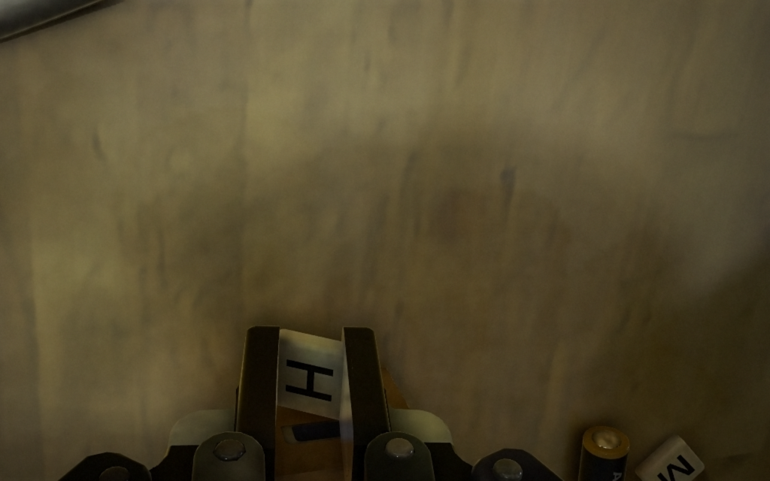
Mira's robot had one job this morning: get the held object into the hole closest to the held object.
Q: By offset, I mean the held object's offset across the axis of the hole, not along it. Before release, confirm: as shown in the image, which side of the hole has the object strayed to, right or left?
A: Left
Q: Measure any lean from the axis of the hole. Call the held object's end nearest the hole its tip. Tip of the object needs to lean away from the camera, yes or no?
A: No
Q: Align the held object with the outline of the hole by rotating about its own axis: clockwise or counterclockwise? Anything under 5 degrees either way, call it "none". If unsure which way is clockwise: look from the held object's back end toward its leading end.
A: counterclockwise
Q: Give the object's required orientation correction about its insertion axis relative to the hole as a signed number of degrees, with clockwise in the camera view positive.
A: -32°
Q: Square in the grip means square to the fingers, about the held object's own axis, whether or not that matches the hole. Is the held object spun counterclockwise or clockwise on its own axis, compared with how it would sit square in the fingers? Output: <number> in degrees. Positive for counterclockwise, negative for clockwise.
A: -21
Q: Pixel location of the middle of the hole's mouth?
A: [335, 429]
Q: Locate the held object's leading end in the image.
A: [310, 408]
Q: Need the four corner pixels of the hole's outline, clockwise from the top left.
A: [291, 426], [373, 417], [380, 431], [296, 442]
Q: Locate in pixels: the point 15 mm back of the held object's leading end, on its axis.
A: [312, 355]
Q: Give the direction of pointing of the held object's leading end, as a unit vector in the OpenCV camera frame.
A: [-0.09, 0.90, 0.43]
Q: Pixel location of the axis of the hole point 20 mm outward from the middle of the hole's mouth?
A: [340, 357]
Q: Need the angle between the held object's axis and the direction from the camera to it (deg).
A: 52 degrees
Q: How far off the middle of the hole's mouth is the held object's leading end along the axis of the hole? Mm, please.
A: 6 mm
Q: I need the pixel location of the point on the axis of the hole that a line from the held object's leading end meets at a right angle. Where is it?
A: [337, 409]
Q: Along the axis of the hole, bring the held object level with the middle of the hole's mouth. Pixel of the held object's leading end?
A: [309, 428]
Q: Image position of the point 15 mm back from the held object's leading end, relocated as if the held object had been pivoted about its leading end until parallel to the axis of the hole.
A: [312, 353]
